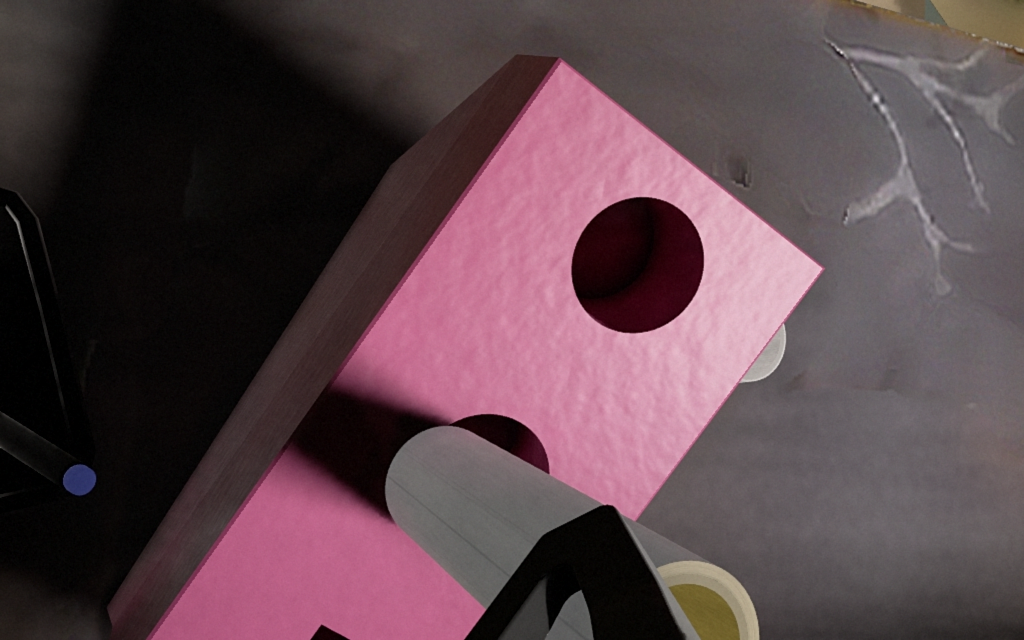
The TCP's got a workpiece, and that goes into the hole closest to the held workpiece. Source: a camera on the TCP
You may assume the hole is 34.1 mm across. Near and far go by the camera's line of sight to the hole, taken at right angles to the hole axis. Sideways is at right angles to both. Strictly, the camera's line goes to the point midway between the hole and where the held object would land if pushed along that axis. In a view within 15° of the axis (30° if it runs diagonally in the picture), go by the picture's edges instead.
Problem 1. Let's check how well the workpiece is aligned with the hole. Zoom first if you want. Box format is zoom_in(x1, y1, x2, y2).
zoom_in(180, 220, 600, 640)
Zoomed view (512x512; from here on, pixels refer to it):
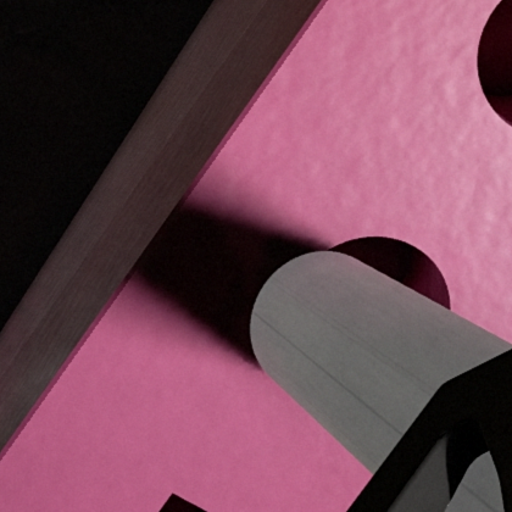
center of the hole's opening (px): [369, 315]
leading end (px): [320, 322]
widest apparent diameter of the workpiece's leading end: 147 px
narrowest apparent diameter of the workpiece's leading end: 132 px
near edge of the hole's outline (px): [339, 243]
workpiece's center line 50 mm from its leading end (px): [417, 393]
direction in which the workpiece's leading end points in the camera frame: [-0.38, -0.09, 0.92]
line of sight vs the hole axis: 25.2 degrees
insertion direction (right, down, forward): [-0.21, -0.25, 0.95]
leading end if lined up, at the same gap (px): [373, 322]
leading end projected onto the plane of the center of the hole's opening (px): [317, 315]
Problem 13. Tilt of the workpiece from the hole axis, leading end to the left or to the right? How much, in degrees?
left, 12.7 degrees
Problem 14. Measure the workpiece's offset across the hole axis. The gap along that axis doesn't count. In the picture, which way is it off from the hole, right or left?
left
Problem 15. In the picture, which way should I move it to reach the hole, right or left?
right
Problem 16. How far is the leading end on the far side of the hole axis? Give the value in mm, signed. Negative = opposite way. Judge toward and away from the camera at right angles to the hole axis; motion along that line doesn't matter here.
-4.7
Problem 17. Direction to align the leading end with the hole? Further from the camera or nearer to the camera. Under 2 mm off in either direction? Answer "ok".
further
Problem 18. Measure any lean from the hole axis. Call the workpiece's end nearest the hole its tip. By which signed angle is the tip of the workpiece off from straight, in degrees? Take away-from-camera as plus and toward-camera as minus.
+4.3°
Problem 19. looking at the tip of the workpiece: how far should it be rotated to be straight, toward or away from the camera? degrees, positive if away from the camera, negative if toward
-4.3°
